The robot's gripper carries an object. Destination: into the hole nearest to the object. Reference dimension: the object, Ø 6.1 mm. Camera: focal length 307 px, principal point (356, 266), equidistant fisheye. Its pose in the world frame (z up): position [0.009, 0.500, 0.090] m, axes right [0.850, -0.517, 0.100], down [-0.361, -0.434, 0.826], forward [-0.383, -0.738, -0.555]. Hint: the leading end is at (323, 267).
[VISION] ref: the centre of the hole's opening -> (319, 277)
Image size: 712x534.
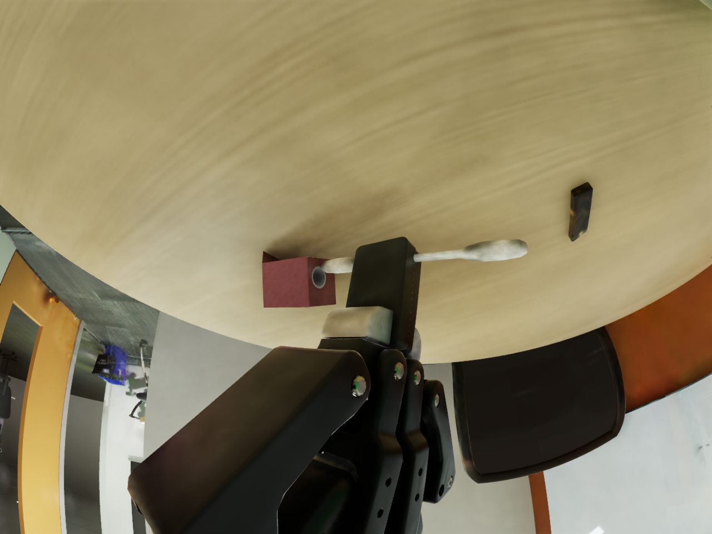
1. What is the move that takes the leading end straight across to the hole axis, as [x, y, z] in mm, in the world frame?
[-1.5, 0.2, 4.5]

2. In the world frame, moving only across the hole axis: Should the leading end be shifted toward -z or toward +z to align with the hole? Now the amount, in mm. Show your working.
Move toward the bottom of the picture ≈ 4.1 mm, along [-0.27, -0.48, 0.83]
Move away from the viewer ≈ -2.5 mm, along [0.15, -0.88, -0.46]
z: 4.1 × 0.83 + -2.5 × -0.46 = 4.6 mm
Final answer: 4.6 mm +z

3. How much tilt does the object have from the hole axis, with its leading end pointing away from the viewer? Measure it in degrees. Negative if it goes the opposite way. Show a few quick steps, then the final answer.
If it were straight, the object would be seen about 52° from end-on
It's seen about 46° from end-on
Its back end leans 52 - 46 = 6° toward the viewer, so its leading end points away from the viewer
Final answer: 6

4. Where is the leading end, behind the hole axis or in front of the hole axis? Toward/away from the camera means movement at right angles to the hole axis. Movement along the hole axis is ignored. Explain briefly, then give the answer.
Leading end at (323, 267), hole at (319, 277)
Gap along the axis ≈ 0.7 mm
Pushed straight in, it lands at (321, 267)
Its miss has a component of 3.6 px away from the viewer
Scale that way ≈ 1.49 px/mm
Offset = 3.6 / 1.49 = 2.4 mm
Final answer: behind

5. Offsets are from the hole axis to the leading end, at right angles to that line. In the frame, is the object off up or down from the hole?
up

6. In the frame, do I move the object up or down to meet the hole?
down

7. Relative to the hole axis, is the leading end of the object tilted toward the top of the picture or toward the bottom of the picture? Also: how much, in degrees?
1 deg up

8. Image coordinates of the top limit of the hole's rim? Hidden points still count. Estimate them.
(318, 268)

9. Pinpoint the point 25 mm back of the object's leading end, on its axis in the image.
(370, 262)

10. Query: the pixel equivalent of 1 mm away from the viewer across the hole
1.5

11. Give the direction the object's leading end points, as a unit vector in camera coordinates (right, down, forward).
[-0.78, 0.07, 0.62]

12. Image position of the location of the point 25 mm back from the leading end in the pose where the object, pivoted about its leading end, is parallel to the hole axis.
(374, 261)

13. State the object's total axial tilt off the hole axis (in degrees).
6
